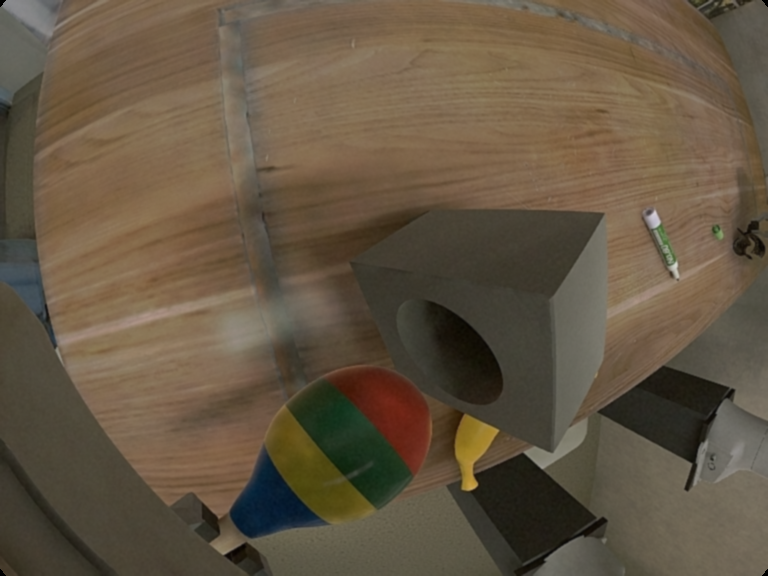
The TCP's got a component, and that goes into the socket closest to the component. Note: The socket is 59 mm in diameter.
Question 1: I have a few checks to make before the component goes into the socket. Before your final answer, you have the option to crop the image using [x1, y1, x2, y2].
[150, 116, 610, 576]
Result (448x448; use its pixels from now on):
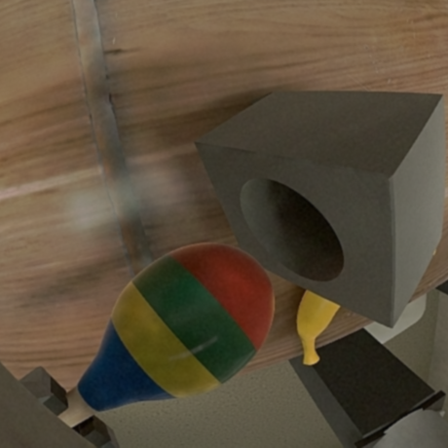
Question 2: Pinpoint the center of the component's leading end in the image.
(256, 263)
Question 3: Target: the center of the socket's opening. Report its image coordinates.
(287, 233)
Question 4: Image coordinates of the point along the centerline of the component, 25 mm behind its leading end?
(213, 302)
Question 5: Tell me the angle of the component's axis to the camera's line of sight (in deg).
73.6
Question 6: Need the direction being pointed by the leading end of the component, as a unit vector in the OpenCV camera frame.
[0.73, -0.55, 0.40]
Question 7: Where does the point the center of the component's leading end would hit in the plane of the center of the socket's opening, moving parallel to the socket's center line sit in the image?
(284, 236)
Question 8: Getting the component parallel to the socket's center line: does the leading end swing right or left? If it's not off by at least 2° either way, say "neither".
neither
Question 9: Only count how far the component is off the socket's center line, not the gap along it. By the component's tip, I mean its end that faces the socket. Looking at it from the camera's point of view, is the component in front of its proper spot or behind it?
behind
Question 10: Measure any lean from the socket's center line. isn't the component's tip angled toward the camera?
yes
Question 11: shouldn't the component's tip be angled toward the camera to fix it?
no
